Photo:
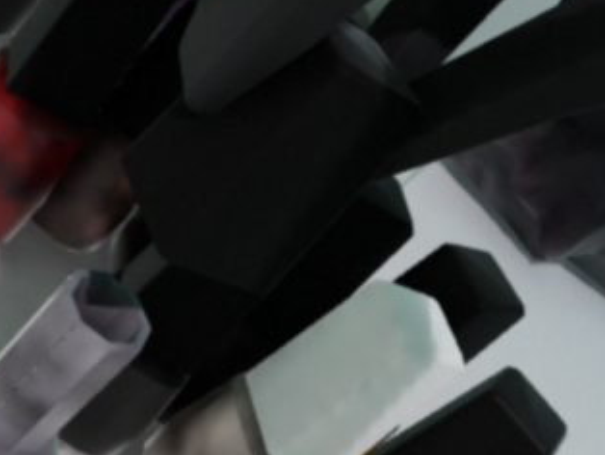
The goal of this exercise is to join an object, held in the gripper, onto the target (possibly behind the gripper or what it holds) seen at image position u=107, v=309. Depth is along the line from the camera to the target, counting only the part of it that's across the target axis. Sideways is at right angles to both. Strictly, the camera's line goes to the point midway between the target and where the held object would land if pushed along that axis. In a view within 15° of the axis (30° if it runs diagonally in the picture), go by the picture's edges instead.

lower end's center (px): (193, 225)
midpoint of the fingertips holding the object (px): (252, 126)
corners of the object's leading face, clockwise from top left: (117, 152), (220, 196), (269, 298), (160, 259)
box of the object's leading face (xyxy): [117, 152, 269, 298]
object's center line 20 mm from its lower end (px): (297, 117)
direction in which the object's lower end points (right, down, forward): [-0.61, 0.63, 0.48]
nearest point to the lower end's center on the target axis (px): (192, 222)
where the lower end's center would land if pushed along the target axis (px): (108, 312)
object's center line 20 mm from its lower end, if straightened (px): (293, 121)
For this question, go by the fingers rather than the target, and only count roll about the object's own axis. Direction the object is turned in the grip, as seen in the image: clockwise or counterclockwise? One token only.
counterclockwise
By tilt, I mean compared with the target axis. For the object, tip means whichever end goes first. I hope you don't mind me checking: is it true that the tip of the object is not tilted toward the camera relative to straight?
No
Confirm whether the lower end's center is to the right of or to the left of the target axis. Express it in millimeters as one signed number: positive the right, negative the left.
0.4
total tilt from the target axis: 6 degrees
